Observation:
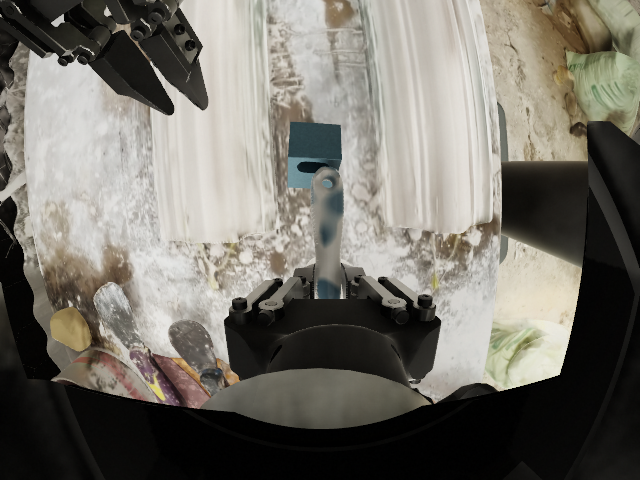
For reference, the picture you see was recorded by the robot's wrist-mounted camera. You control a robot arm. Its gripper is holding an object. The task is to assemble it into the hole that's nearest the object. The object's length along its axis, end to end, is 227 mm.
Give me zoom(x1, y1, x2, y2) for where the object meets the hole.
zoom(270, 140, 420, 290)
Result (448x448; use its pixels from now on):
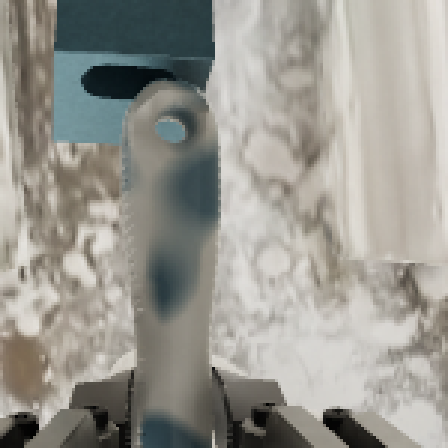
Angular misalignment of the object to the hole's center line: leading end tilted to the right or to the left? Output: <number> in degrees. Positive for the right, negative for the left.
-1
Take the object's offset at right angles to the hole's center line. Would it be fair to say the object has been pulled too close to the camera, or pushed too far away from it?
pulled
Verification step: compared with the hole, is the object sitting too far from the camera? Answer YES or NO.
NO
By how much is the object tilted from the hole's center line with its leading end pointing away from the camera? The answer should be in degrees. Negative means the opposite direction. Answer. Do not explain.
-8
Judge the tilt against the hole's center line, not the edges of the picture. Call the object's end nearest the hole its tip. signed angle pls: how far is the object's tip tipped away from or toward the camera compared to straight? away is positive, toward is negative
-8°
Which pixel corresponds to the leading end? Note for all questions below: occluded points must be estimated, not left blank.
(170, 82)
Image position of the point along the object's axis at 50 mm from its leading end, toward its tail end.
(175, 265)
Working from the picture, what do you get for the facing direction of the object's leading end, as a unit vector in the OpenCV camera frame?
[-0.02, -0.98, 0.20]
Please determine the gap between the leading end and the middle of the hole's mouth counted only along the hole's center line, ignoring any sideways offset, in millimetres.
1.8 mm
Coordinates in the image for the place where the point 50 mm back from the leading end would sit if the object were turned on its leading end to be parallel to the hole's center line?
(171, 257)
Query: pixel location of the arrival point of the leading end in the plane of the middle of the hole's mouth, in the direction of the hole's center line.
(170, 76)
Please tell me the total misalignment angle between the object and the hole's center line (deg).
8°
